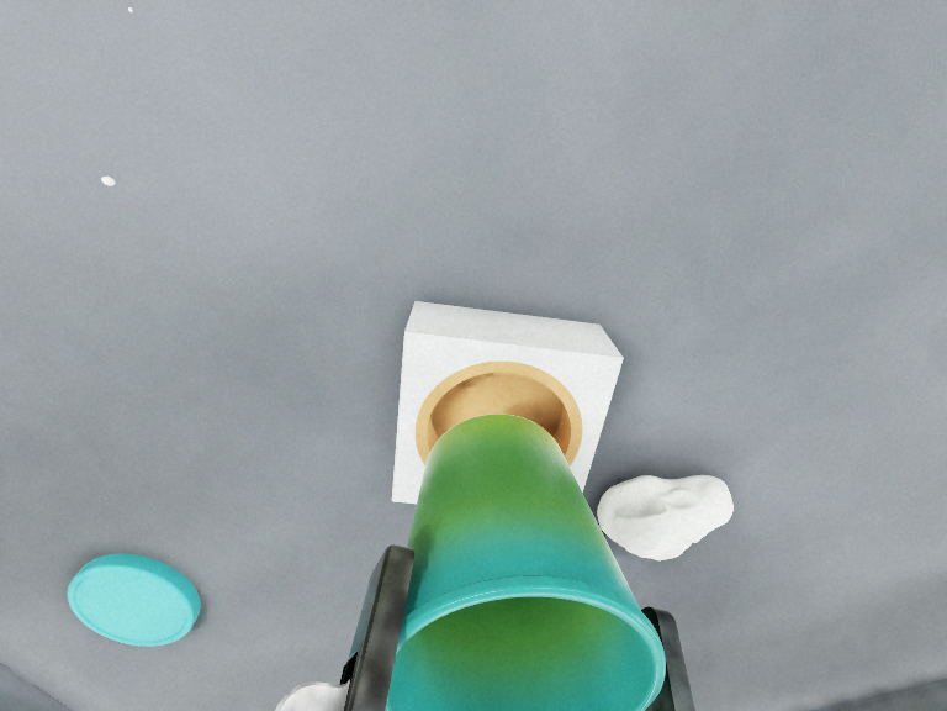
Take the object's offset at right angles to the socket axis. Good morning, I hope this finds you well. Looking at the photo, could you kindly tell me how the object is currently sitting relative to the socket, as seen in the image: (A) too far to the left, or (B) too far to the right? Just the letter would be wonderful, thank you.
A

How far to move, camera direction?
1 mm toward the camera.

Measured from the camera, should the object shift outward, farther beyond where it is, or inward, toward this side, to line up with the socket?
Inward

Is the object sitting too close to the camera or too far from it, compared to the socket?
Too far
